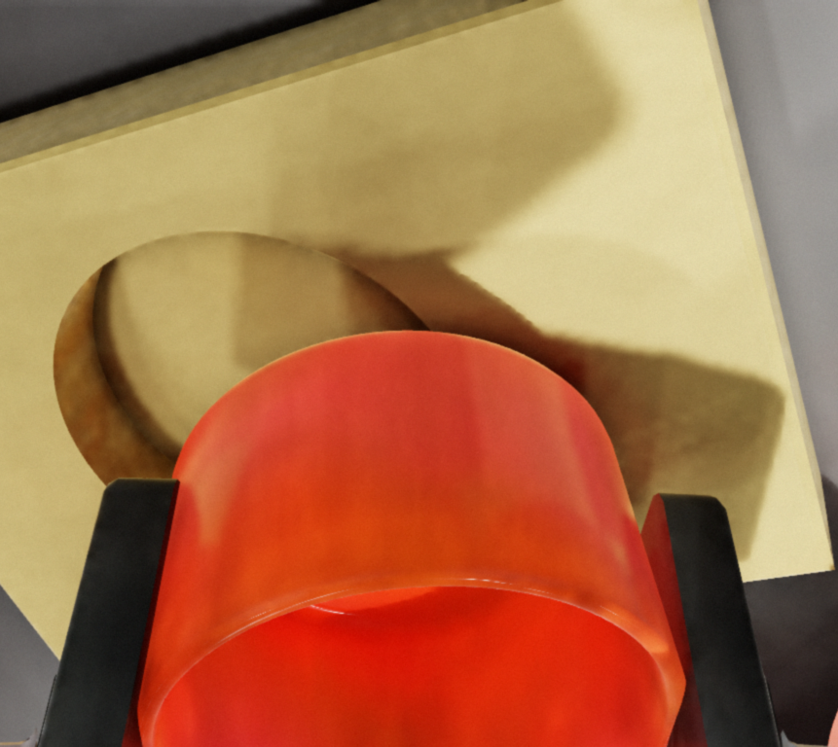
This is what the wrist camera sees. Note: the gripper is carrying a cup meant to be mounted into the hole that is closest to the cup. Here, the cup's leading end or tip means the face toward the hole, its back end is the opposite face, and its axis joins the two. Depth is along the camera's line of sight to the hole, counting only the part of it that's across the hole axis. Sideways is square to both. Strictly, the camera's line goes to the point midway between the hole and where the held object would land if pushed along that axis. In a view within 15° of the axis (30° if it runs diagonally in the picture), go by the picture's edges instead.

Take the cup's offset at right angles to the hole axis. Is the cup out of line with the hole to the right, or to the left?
right
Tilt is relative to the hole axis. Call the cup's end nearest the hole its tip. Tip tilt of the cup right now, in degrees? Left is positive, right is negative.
+16°
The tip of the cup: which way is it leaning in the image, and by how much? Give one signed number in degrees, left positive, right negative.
16°
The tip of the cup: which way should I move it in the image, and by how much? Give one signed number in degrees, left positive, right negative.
-16°
